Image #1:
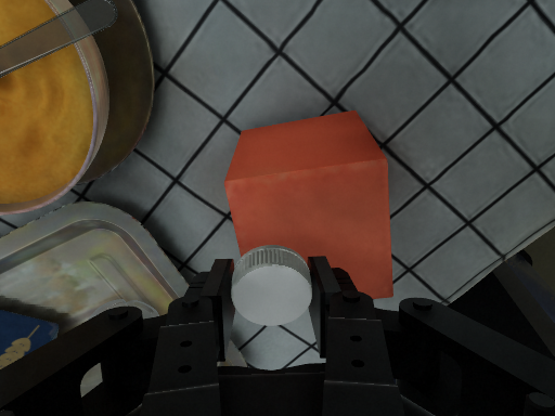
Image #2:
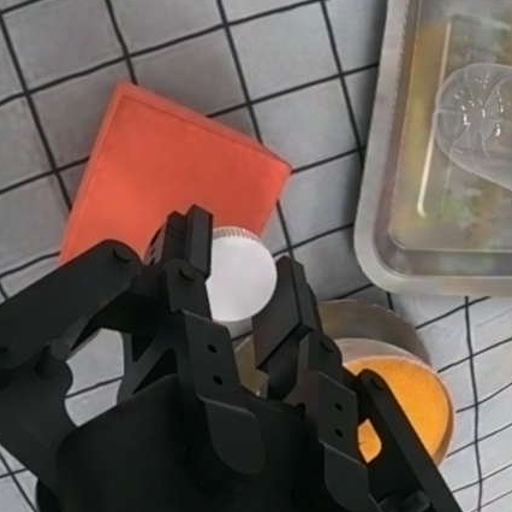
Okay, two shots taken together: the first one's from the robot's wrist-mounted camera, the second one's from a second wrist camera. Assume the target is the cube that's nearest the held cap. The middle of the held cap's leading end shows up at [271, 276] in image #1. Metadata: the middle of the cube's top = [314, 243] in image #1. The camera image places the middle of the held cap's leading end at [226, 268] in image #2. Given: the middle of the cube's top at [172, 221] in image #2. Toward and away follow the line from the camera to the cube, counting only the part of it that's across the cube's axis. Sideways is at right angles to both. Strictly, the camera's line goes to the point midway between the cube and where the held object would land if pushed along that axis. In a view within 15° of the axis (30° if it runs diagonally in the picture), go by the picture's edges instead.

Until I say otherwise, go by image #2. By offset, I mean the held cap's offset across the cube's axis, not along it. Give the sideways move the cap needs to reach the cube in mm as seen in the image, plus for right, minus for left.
-10.2 mm

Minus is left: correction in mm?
-10.2 mm

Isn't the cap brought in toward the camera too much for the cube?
No

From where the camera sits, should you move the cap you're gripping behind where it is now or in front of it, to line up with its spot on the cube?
In front

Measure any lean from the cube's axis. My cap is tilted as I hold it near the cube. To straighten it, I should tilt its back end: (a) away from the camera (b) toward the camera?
a

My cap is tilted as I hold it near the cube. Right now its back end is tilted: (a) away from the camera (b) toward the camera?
b
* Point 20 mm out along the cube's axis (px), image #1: [317, 271]
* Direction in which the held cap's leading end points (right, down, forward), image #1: [-0.03, -0.48, 0.88]
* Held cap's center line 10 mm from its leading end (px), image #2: [231, 278]
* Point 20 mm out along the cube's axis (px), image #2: [179, 239]
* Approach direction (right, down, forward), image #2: [-0.21, -0.34, 0.92]
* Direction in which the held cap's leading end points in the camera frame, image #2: [-0.16, -0.32, 0.93]
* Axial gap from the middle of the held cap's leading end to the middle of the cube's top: 23.4 mm
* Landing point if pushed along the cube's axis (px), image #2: [213, 243]
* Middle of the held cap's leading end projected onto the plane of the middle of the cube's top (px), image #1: [273, 242]
